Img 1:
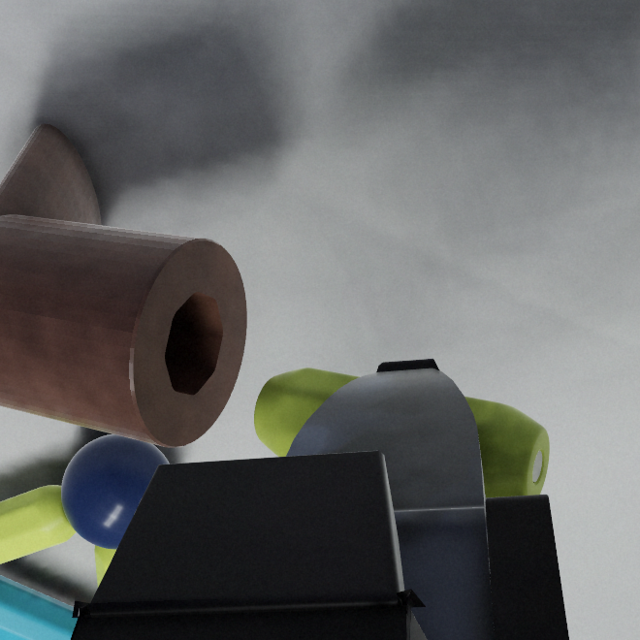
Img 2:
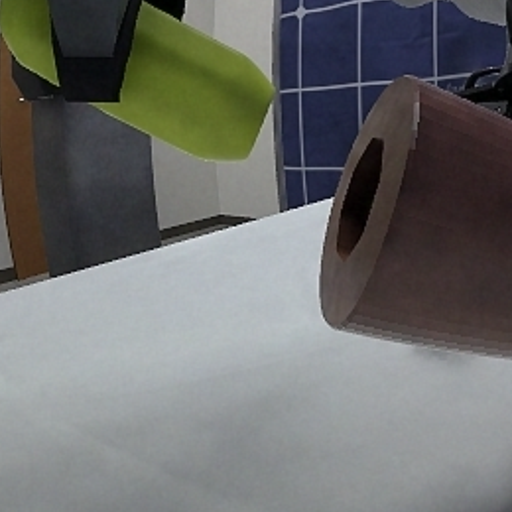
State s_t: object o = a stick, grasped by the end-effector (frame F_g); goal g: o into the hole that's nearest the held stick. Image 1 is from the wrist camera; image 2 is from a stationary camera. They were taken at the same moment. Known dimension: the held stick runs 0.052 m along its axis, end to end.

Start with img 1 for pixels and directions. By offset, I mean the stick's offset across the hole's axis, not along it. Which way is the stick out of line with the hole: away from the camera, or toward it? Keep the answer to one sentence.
It is out of line away from the camera.
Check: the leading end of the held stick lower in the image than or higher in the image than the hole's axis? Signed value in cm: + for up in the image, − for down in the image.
-0.96
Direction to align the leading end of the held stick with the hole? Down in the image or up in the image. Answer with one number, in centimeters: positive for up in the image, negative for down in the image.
+0.96
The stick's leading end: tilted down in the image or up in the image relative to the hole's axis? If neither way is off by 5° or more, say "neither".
neither
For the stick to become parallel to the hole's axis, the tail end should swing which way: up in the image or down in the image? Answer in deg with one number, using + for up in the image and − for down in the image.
0
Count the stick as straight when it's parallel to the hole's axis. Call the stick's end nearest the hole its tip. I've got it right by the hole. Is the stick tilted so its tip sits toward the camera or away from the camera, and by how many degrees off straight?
Tip away from the camera, 4°
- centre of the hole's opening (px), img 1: (195, 343)
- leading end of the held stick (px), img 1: (271, 409)
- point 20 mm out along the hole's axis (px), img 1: (283, 360)
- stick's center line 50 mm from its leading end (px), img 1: (526, 464)
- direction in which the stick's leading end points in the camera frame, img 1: [-0.84, -0.12, 0.53]
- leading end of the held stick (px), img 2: (260, 125)
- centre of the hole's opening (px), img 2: (357, 197)
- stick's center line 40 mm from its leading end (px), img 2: (66, 24)
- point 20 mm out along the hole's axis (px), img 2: (240, 154)
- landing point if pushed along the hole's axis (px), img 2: (358, 162)
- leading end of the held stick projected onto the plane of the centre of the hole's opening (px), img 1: (190, 391)
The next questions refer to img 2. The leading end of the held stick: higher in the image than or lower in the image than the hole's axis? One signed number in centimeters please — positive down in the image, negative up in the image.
-0.55
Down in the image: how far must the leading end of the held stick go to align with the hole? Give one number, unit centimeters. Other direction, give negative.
+0.55
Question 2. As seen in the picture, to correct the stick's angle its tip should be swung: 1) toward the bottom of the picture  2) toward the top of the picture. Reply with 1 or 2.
2
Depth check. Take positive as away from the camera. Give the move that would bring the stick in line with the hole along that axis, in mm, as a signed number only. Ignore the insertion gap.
-8.1
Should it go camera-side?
Yes.
